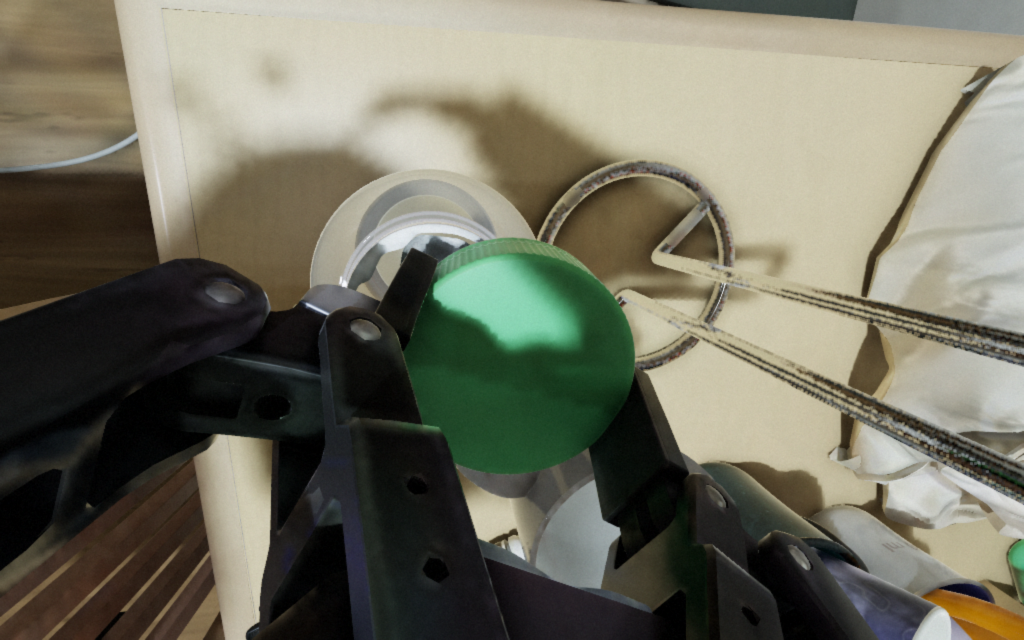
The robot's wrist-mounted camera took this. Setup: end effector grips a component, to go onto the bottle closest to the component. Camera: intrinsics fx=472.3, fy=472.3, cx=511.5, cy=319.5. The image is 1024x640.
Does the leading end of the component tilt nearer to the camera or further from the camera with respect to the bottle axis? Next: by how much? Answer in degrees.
3.7 degrees nearer
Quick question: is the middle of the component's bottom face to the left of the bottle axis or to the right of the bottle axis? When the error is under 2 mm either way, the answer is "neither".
right
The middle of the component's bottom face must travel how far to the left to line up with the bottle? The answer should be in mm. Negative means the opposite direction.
+15.9
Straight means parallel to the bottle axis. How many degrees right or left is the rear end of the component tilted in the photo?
6.1° left.
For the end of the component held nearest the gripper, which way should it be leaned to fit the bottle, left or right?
right
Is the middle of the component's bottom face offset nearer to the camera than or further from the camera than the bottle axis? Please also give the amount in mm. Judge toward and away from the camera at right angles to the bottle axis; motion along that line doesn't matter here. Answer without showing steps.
13.8 mm further
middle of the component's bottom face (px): (509, 343)
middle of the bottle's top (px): (435, 313)
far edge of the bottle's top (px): (465, 389)
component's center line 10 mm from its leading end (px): (512, 359)
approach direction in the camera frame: [-0.18, -0.25, 0.95]
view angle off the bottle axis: 13.9 degrees
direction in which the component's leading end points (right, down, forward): [-0.10, -0.35, 0.93]
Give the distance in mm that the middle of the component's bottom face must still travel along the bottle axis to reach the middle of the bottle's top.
Can't tell exactly when looking along the axis: about 0 to 14 mm. A side view would settle it.
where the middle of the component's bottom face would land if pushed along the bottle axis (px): (505, 337)
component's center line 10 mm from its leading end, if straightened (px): (516, 355)
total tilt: 7.1 degrees
